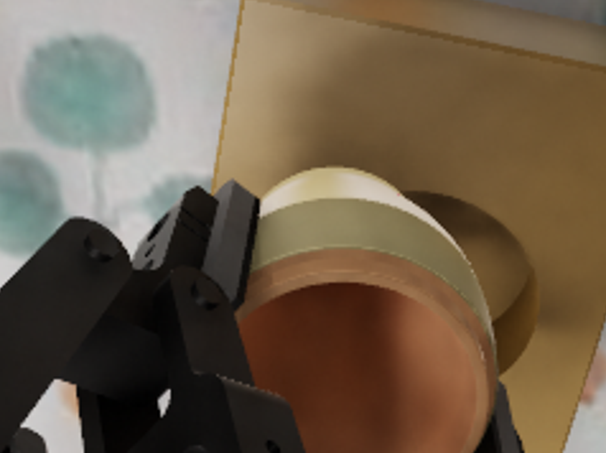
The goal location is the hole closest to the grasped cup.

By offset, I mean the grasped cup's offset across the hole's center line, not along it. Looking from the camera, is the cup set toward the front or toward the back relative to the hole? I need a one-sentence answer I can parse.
It is set toward the front.
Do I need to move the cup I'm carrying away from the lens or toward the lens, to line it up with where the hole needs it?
I need to move it away from the lens.
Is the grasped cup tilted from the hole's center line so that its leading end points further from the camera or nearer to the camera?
Further
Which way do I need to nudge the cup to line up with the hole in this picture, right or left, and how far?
Right, 19.9 mm
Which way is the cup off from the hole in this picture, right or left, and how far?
Left, 19.9 mm
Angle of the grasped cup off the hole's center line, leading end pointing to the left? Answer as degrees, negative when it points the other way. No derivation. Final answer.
7.4
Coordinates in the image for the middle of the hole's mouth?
(415, 299)
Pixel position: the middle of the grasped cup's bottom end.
(333, 249)
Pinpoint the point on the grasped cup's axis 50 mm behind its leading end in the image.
(340, 383)
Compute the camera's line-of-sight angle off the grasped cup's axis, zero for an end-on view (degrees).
28.0°
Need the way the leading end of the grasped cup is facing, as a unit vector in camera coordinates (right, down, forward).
[-0.01, -0.30, 0.95]
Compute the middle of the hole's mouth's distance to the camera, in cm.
25.4 cm
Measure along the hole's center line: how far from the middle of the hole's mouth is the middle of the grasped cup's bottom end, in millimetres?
5.2 mm
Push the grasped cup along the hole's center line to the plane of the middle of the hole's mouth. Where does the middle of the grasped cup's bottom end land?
(335, 237)
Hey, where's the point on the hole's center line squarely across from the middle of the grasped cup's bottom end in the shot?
(414, 312)
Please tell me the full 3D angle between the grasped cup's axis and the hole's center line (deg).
8.1°
